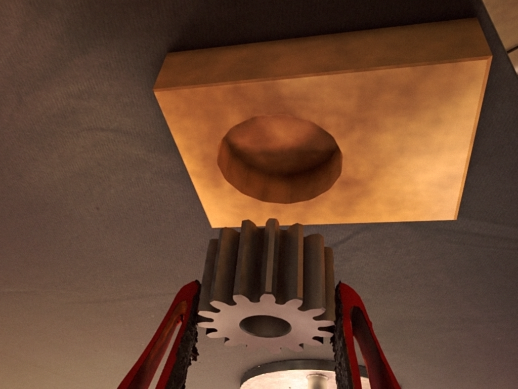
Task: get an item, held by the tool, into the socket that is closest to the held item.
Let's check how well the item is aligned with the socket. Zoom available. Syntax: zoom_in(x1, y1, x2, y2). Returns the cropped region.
zoom_in(140, 50, 460, 370)
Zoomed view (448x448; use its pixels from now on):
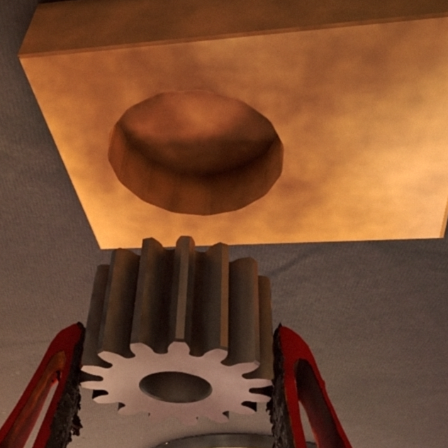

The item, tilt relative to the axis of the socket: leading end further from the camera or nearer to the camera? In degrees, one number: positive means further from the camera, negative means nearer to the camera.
0

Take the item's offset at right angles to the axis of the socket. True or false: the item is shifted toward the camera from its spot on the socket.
False

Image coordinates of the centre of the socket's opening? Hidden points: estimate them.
[194, 159]

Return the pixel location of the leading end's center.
[182, 287]

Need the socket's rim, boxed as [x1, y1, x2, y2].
[108, 90, 283, 215]

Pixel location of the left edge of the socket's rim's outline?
[107, 150]

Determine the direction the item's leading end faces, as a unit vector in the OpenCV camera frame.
[0.07, -0.76, 0.64]

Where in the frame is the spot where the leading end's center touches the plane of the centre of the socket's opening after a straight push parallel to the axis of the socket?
[190, 200]
